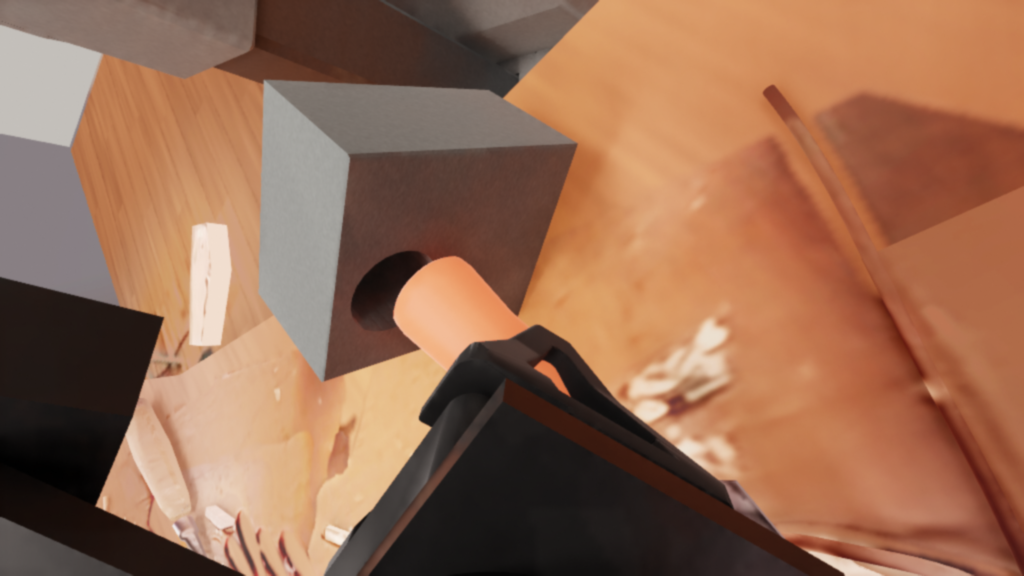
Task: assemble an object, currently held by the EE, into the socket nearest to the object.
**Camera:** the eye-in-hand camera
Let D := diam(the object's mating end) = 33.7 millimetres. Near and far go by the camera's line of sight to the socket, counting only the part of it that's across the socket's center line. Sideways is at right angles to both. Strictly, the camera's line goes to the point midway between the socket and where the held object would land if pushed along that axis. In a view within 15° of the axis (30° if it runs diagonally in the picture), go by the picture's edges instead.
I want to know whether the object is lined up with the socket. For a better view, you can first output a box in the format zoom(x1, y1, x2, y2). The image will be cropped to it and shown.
zoom(320, 160, 540, 380)
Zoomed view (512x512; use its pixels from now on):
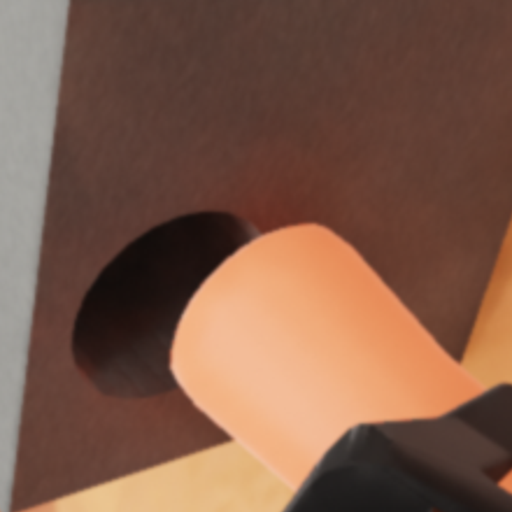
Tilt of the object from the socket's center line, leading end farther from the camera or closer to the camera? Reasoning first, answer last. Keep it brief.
If it were straight, the object would be seen about 52° from end-on
It's seen about 64° from end-on
Its tail end leans 64 - 52 = 12° farther from the camera, so its leading end points closer to the camera
So: closer
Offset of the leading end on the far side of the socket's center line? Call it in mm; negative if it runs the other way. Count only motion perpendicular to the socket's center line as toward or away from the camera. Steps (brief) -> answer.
Leading end at (247, 298), socket at (175, 307)
Gap along the axis ≈ 4.1 mm
Pushed straight in, it lands at (233, 283)
Its miss has a component of 21.8 px farther from the camera
Scale that way ≈ 4.12 px/mm
Offset = 21.8 / 4.12 = 5.3 mm
So: 5.3
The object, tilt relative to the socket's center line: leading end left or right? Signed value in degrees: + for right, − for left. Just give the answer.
0
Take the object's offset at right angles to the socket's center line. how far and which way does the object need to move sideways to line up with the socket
8.9 mm left
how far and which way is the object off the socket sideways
8.9 mm right
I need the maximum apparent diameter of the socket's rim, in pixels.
230 px
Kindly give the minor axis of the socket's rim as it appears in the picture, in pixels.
148 px
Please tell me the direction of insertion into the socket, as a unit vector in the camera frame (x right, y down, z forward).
[-0.64, -0.56, 0.53]
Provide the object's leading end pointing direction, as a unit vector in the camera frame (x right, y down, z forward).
[-0.69, -0.63, 0.34]
